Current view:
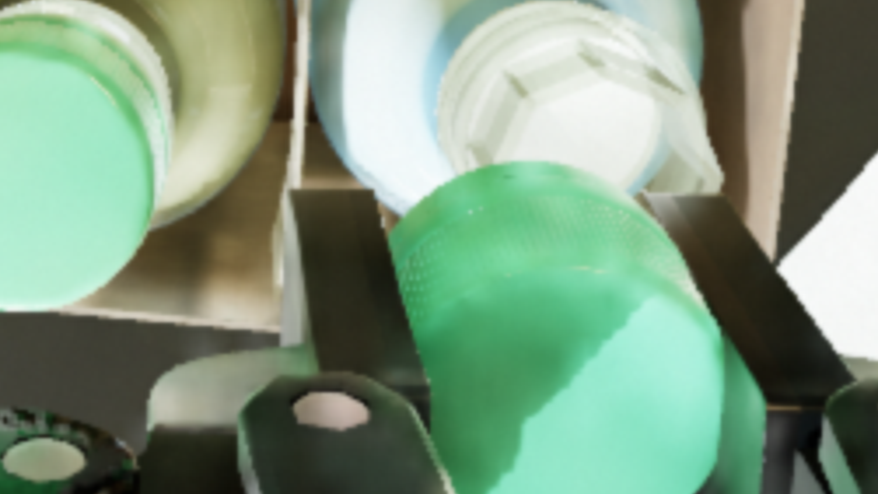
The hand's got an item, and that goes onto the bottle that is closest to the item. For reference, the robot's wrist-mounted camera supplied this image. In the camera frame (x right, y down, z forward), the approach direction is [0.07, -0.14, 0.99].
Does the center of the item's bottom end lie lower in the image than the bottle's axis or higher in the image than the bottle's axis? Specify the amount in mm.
Lower, 7 mm

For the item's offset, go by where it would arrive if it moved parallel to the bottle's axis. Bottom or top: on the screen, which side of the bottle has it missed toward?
bottom
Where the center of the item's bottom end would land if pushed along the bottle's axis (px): [494, 248]
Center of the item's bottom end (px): [519, 300]

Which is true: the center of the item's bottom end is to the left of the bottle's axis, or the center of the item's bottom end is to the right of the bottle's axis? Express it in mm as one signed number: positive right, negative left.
-10

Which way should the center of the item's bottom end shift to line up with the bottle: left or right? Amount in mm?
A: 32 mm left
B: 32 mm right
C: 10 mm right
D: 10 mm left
C
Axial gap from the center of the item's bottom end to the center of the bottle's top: 16 mm

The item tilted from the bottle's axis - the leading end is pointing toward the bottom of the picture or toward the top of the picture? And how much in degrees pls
Up, 10°
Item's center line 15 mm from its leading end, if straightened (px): [548, 359]
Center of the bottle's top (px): [604, 178]

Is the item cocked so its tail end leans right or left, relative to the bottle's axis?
Right

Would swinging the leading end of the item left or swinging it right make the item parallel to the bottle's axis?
Right
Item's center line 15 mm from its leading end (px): [556, 391]
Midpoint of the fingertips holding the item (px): [496, 294]
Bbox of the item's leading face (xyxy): [367, 159, 672, 434]
